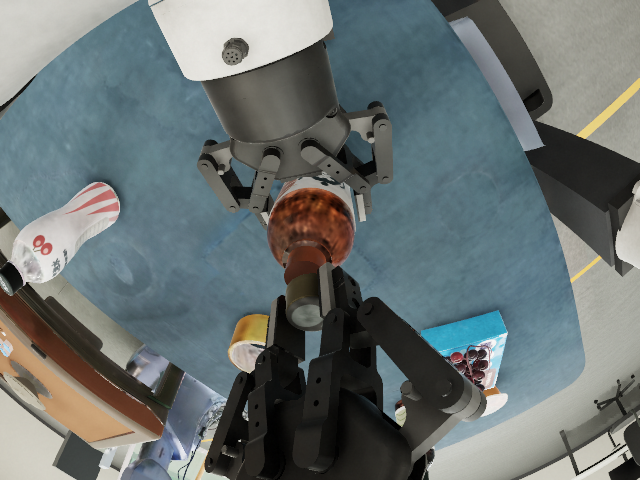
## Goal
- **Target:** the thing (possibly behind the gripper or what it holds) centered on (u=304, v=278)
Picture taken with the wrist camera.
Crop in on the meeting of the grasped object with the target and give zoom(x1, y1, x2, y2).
zoom(260, 220, 360, 320)
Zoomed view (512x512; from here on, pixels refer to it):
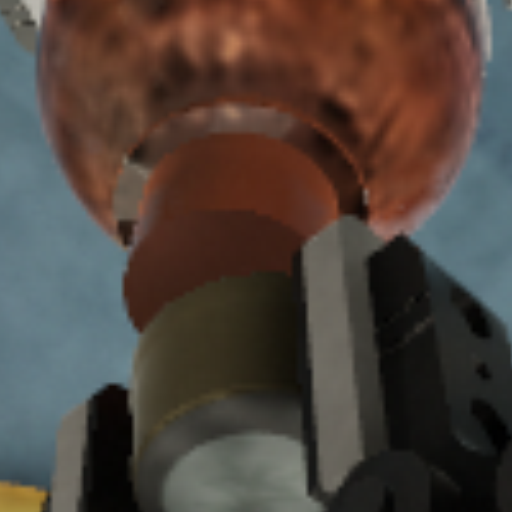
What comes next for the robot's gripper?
Swing the grasped object's back end 5° left and 4° towards the camera, pivoting on its leading end. Move the grasped object 5.3 mm left and 4.1 mm towards the camera. Then slide it straight on.
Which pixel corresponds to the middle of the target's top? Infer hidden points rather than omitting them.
(228, 297)
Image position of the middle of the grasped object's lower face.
(266, 373)
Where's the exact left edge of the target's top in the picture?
(121, 284)
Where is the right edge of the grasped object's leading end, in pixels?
(399, 380)
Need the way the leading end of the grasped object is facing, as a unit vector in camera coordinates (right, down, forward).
[-0.04, -0.56, 0.83]
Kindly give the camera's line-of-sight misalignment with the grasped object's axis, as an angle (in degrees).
44°
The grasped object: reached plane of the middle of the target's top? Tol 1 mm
no
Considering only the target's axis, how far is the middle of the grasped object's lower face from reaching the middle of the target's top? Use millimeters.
8.2 mm
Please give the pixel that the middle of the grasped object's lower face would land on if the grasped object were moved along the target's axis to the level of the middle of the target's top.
(270, 329)
